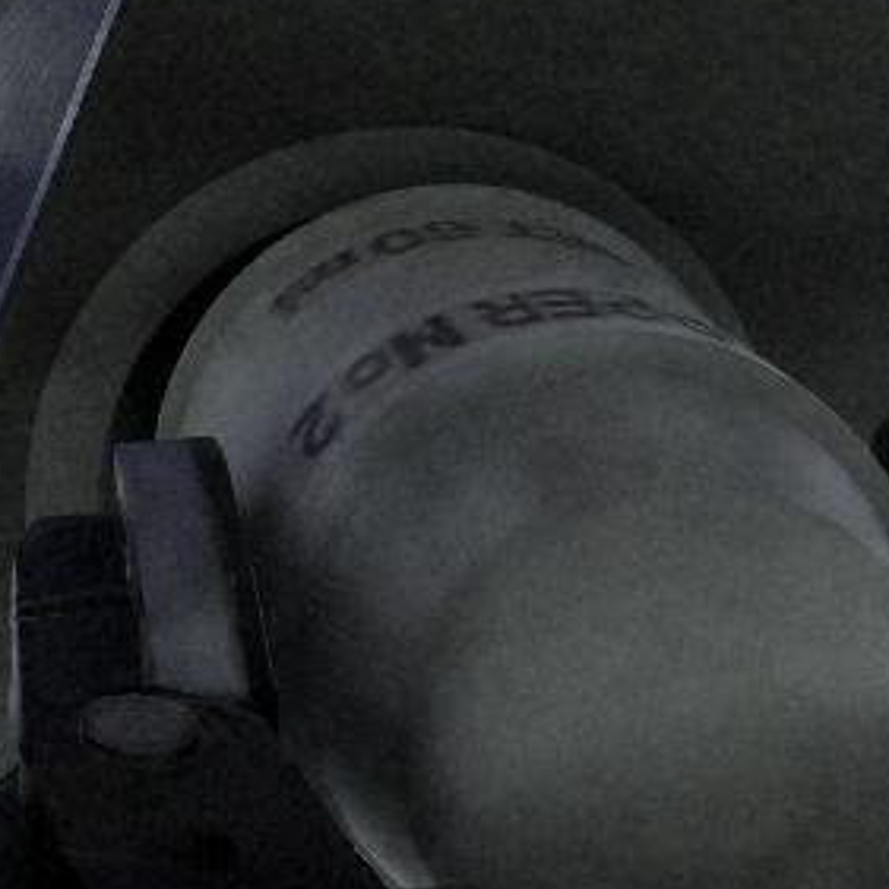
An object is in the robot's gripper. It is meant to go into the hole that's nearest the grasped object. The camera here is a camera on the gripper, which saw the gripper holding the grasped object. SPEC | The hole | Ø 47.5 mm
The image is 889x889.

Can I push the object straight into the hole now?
Not yet. Shift the object 3.2 mm left and 2.3 mm down in the image. Then push it straight in.
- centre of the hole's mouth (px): (401, 503)
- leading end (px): (446, 477)
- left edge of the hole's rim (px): (98, 501)
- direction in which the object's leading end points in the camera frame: [0.02, -0.17, 0.99]
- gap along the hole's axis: 1.2 mm
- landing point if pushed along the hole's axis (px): (443, 474)
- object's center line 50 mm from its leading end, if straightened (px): (594, 652)
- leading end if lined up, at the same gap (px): (404, 506)
